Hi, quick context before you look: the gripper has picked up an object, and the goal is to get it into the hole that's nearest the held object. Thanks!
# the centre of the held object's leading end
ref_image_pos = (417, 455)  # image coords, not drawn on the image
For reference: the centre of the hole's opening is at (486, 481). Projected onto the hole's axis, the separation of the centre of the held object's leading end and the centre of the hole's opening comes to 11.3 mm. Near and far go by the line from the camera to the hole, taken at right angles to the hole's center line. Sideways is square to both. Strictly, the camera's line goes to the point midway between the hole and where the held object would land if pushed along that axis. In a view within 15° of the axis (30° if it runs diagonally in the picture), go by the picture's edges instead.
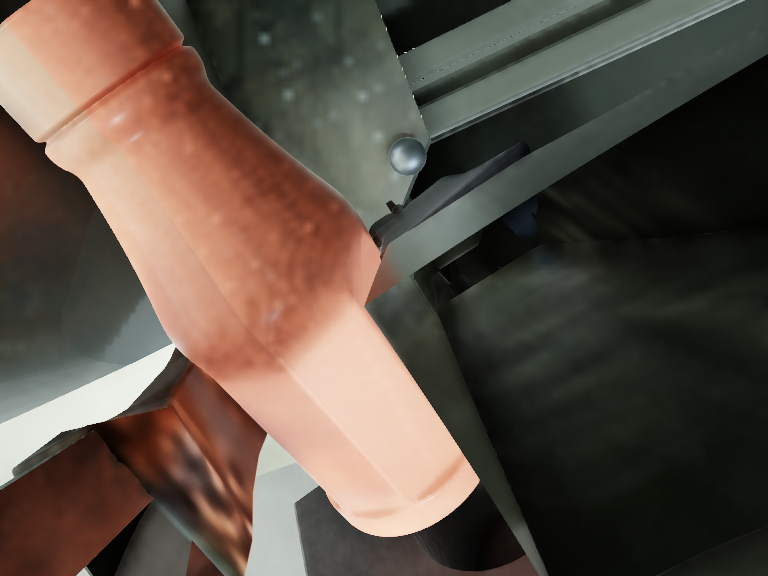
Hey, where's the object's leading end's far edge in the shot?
(385, 412)
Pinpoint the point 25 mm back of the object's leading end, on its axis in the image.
(328, 349)
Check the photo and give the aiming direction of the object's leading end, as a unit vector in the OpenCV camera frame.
[0.53, 0.72, 0.45]
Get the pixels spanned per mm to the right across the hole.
6.1
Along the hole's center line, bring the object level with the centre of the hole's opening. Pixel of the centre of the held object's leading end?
(451, 495)
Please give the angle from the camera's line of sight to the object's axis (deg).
49
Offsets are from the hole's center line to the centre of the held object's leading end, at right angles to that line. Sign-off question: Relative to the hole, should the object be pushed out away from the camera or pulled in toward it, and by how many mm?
In toward the camera, 2.8 mm
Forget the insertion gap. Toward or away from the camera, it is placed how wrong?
Too far away from the camera
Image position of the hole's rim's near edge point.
(540, 543)
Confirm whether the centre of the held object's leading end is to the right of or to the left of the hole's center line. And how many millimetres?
6.1 mm left
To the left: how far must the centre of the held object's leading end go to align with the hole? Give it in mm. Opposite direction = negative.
-6.1
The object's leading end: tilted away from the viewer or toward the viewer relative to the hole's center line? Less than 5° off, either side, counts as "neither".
neither
